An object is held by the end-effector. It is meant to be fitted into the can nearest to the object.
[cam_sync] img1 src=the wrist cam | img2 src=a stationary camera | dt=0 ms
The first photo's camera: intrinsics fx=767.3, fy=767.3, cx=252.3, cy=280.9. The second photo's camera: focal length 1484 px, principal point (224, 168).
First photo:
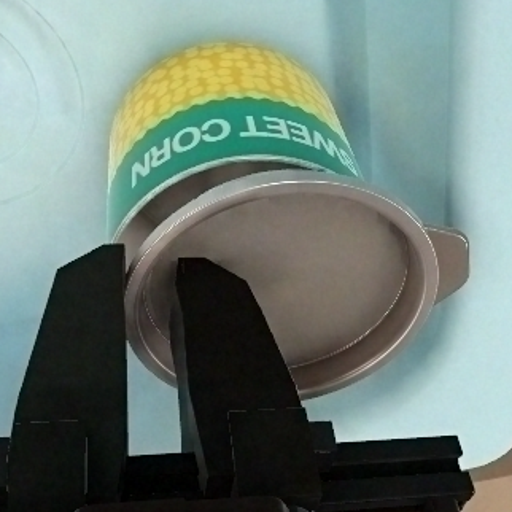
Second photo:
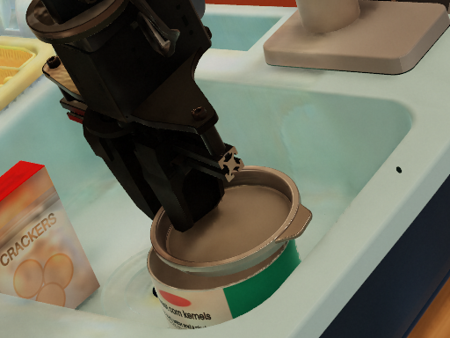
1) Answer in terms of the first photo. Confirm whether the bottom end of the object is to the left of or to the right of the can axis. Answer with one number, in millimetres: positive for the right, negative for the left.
6
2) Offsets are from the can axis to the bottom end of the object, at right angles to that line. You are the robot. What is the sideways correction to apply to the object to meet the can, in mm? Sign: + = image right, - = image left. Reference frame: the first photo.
-6 mm
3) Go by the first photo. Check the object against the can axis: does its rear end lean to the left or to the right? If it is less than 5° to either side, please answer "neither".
neither
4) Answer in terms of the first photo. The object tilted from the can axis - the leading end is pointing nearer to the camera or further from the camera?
nearer
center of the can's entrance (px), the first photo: (249, 279)
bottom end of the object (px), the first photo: (276, 278)
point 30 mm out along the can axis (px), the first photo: (268, 385)
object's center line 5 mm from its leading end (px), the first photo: (280, 295)
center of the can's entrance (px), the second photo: (218, 244)
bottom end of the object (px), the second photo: (230, 231)
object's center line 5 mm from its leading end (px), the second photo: (226, 221)
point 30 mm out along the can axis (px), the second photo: (197, 183)
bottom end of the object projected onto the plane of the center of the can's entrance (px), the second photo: (233, 241)
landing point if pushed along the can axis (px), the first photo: (272, 263)
